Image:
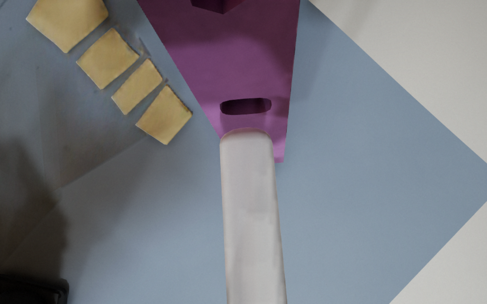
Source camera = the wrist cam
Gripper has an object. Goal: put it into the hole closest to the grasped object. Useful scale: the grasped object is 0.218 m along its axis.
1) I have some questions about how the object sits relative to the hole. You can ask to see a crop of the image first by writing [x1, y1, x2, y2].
[80, 4, 380, 304]
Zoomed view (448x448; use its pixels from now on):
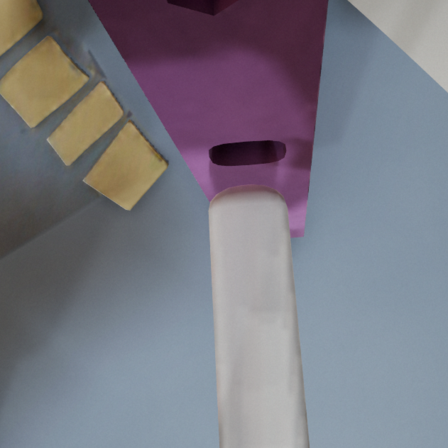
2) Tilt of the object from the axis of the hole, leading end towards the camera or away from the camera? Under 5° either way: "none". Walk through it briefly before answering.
Leading end at (246, 186)
50 mm back along its center line: (260, 394)
If it were straight, that would be at (259, 396)
The difference has a component of 1.5 px away from the camera
At about 0.54 px/mm, that's 1.5 / 0.54 = 2.8 mm
Its tail end leans asin(2.8 / 50) = 3° that way, so its leading end points towards the camera
So: none
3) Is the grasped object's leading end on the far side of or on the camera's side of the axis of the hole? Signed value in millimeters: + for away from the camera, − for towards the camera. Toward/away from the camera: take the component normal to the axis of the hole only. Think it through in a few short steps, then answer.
Leading end at (246, 186), hole at (247, 154)
Gap along the axis ≈ 10.9 mm
Pushed straight in, it lands at (244, 147)
Its miss has a component of 6.3 px towards the camera
Scale that way ≈ 1.66 px/mm
Offset = 6.3 / 1.66 = 3.8 mm
So: -3.8
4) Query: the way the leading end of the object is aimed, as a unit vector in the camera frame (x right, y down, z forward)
[-0.06, -0.97, 0.23]
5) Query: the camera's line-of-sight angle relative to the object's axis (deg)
72
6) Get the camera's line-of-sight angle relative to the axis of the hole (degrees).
64
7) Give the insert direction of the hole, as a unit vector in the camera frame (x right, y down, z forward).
[-0.06, -0.96, 0.28]
